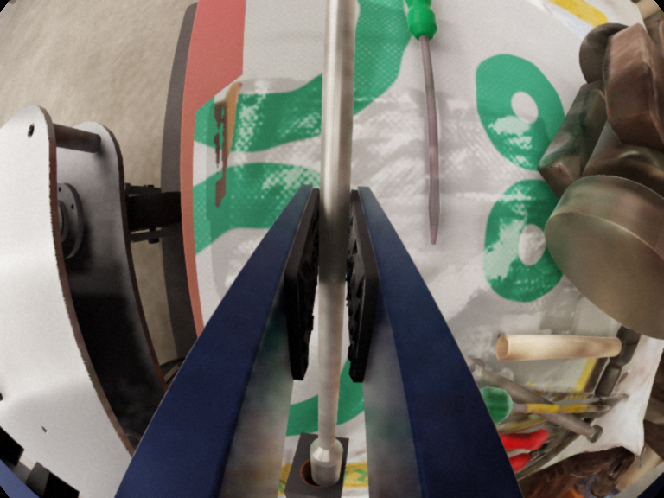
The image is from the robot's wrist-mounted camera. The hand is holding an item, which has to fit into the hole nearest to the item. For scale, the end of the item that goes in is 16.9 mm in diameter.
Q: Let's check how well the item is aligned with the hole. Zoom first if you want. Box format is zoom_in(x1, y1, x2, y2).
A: zoom_in(270, 398, 370, 498)
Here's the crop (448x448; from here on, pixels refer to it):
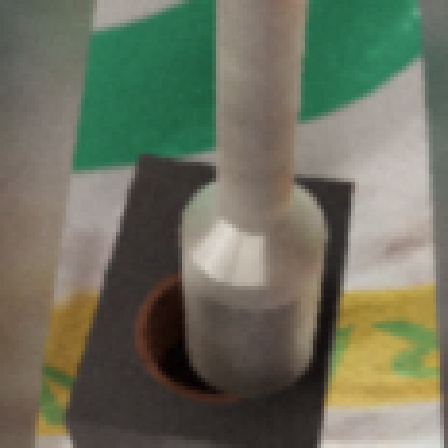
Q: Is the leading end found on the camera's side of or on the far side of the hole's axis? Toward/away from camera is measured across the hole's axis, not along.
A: camera's side
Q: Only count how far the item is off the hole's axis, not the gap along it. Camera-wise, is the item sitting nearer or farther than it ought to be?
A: nearer
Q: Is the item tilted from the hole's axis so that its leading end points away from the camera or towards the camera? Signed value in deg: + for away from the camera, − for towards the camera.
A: 1
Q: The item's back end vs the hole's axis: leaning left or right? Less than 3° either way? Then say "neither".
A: neither
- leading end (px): [249, 346]
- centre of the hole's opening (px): [218, 331]
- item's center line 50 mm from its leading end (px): [255, 174]
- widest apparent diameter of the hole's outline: 148 px
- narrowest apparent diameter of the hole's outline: 122 px
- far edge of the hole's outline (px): [216, 271]
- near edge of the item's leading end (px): [252, 399]
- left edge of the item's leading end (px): [186, 347]
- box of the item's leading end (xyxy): [187, 295, 312, 399]
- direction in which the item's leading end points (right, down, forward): [-0.03, 0.93, 0.36]
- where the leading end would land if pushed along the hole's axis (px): [249, 349]
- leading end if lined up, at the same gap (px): [218, 328]
